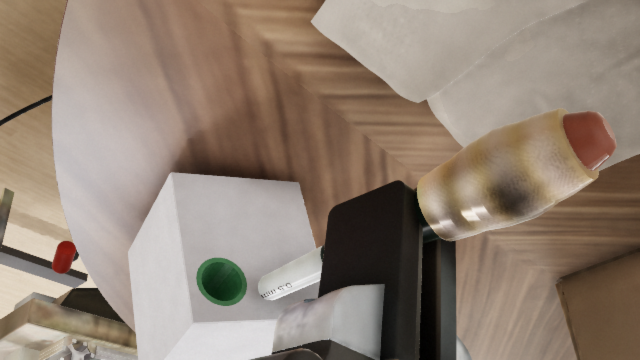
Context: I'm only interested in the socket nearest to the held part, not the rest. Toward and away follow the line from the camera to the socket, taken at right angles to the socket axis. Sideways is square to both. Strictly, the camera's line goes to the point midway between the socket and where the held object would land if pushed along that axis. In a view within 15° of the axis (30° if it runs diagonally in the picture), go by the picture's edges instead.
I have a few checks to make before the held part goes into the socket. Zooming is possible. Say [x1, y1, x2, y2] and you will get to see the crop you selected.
[170, 160, 370, 360]
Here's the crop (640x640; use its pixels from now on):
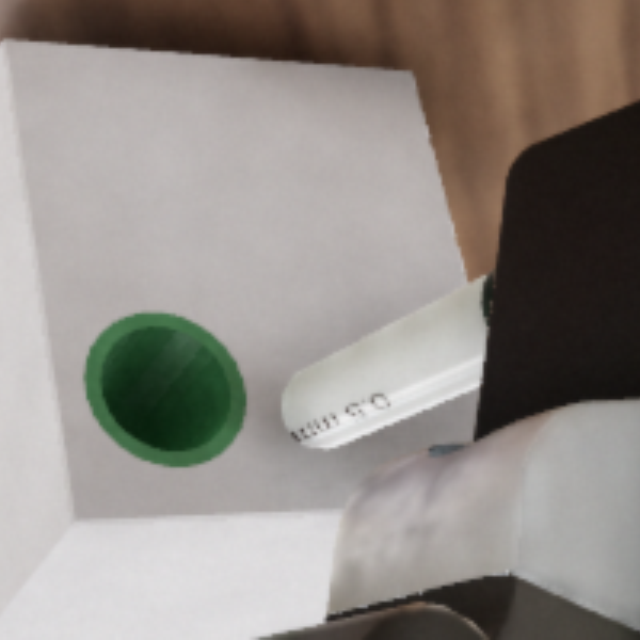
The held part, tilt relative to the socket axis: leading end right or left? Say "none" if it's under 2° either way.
Left
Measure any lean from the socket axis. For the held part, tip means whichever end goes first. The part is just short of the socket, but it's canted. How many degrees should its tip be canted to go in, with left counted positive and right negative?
-16.8°
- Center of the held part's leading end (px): [301, 416]
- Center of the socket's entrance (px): [166, 388]
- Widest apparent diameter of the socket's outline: 137 px
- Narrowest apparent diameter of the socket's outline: 116 px
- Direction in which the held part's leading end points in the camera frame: [-0.71, 0.41, 0.57]
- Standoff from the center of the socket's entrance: 2 mm
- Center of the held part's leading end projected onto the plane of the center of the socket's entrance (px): [293, 425]
